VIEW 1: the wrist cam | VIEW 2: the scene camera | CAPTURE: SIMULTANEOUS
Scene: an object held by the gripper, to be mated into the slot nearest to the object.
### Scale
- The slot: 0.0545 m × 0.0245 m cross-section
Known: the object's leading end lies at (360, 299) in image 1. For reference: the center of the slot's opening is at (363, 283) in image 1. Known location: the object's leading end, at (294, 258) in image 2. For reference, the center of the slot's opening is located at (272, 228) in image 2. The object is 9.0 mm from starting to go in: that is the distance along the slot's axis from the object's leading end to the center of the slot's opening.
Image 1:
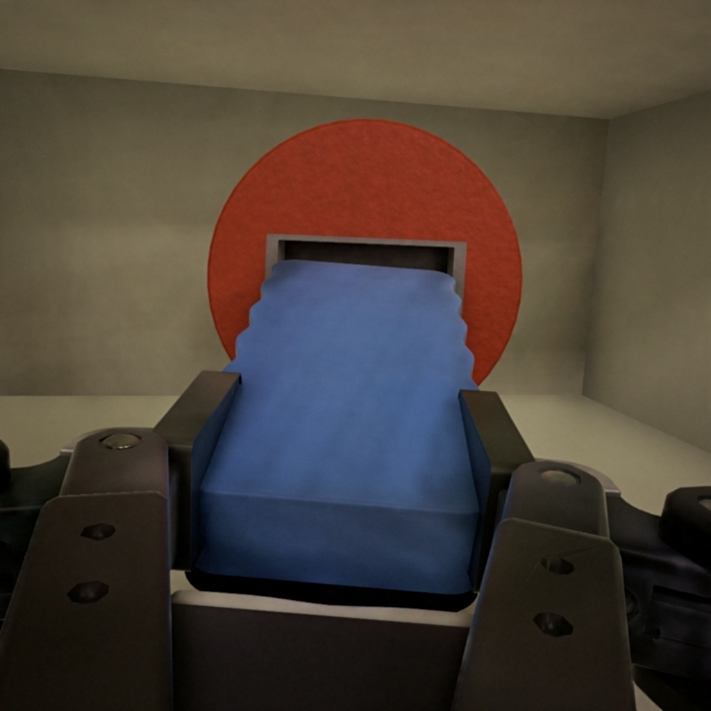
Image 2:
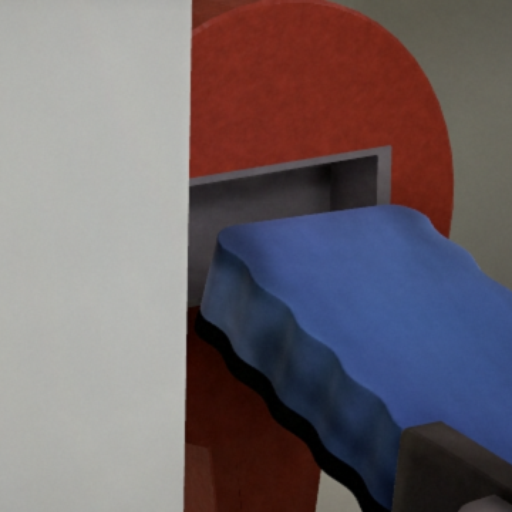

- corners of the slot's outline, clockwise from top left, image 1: (277, 239), (454, 247), (449, 326), (275, 318)
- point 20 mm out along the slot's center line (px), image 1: (362, 287)
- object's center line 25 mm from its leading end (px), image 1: (356, 335)
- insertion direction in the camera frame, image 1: [0.02, -0.17, 0.99]
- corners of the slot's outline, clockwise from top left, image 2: (163, 190), (377, 154), (375, 263), (163, 304)
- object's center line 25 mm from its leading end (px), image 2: (361, 322)
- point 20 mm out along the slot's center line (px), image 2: (328, 251)
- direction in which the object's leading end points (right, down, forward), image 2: [-0.49, -0.52, 0.70]
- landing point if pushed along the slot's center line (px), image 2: (269, 247)
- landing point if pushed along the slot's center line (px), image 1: (360, 296)

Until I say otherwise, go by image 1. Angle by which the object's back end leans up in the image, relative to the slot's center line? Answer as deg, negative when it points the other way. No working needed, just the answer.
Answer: -18

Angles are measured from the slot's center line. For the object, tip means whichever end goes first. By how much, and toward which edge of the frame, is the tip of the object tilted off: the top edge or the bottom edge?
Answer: 18° toward the top edge

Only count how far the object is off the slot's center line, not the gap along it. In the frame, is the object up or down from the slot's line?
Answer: It's down from the line in the frame.

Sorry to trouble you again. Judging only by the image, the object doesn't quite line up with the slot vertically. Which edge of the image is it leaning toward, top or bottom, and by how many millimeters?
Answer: Bottom, 4.1 mm

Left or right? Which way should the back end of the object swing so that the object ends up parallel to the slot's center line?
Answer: right

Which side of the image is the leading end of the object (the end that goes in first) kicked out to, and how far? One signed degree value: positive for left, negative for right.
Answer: -2°

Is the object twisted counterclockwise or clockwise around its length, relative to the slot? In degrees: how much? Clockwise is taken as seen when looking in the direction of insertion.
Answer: 2° clockwise
